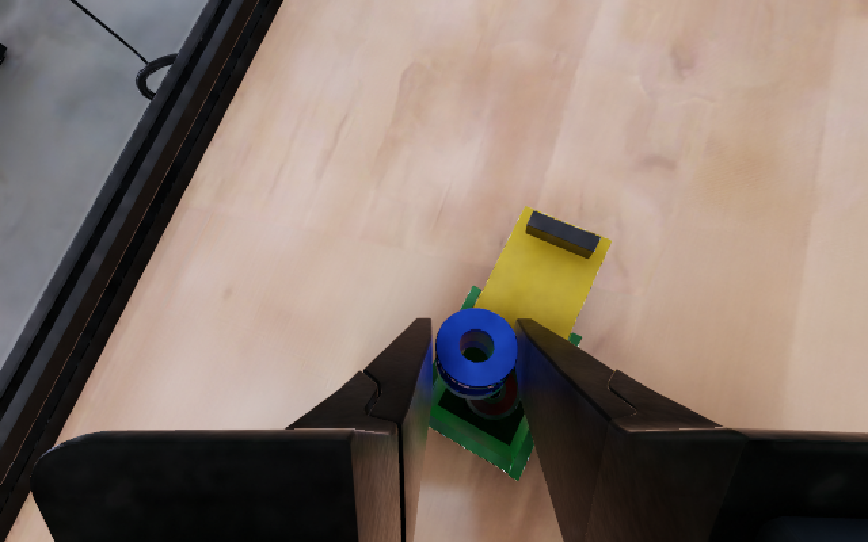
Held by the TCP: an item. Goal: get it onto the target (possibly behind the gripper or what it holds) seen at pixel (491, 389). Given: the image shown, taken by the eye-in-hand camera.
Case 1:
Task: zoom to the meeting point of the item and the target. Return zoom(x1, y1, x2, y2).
zoom(430, 280, 590, 440)
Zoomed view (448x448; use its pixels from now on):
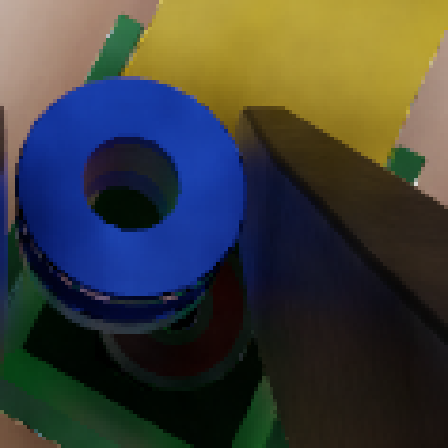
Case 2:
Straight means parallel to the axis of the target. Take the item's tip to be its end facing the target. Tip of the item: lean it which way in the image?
Right
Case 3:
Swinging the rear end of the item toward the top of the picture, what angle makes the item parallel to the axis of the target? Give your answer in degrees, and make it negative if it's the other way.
-13.4
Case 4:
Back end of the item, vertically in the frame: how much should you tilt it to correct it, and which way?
13.4°, down
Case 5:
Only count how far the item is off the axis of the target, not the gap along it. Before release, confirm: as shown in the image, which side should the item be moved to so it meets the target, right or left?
Right
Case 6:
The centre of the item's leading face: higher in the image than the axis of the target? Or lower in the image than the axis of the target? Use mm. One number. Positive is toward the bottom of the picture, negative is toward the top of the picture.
-7.4
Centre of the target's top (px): (173, 304)
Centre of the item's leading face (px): (120, 228)
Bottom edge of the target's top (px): (176, 392)
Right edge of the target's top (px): (257, 304)
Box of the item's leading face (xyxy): [17, 131, 223, 335]
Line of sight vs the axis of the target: 1.3°
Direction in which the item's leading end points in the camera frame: [0.02, 0.49, 0.87]
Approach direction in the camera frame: [0.16, 0.27, 0.95]
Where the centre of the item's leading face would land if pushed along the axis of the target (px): (134, 239)
